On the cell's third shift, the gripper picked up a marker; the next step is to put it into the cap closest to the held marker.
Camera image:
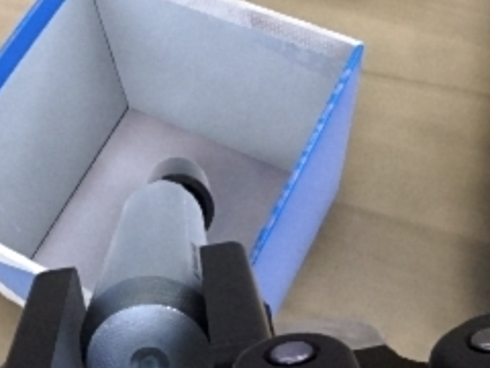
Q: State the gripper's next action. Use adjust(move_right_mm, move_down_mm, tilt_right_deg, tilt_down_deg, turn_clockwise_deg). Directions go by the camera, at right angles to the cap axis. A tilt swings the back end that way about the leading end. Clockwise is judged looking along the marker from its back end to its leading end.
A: adjust(3.9, 3.2, 0, 3, 0)
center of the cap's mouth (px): x=177, y=210
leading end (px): x=164, y=206
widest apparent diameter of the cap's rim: 60 px
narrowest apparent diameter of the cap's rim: 57 px
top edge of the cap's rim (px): x=177, y=181
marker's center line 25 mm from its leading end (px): x=162, y=225
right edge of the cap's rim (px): x=207, y=210
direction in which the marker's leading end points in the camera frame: [0.01, -0.06, 1.00]
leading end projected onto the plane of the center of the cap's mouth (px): x=164, y=200
